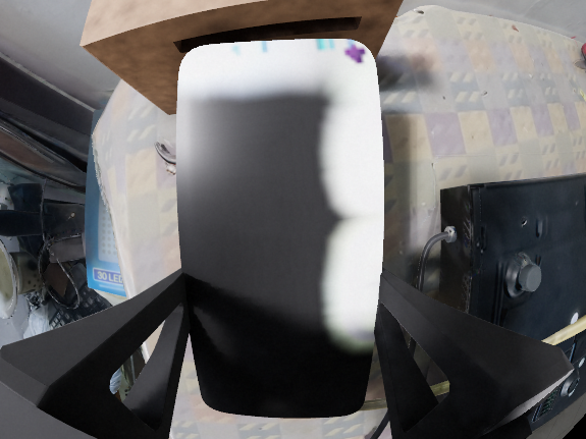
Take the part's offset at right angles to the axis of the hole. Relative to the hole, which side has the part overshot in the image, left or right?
Right

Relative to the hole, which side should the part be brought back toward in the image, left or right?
Left

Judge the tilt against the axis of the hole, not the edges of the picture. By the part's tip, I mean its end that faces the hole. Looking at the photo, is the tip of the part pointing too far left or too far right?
It's pointing too far right.

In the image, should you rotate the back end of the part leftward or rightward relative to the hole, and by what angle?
Rightward, 5°

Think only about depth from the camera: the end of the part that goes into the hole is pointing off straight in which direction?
Toward the camera
